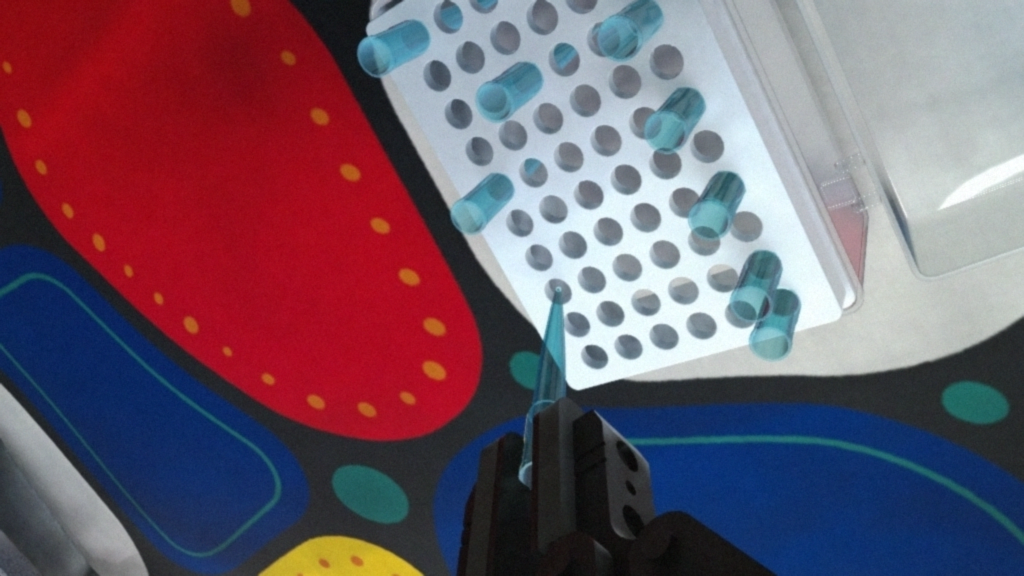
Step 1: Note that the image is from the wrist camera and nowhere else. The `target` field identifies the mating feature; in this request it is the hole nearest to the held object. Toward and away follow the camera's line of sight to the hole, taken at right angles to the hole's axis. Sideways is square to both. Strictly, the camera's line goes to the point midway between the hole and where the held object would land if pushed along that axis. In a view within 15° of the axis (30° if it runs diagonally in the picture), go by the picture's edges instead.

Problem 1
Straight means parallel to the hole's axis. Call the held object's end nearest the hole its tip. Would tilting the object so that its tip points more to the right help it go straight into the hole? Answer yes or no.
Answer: yes

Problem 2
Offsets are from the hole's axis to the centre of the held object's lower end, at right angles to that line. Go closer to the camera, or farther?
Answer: Farther.

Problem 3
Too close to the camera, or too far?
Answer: Too close.

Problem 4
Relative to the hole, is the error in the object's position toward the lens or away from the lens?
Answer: Toward the lens
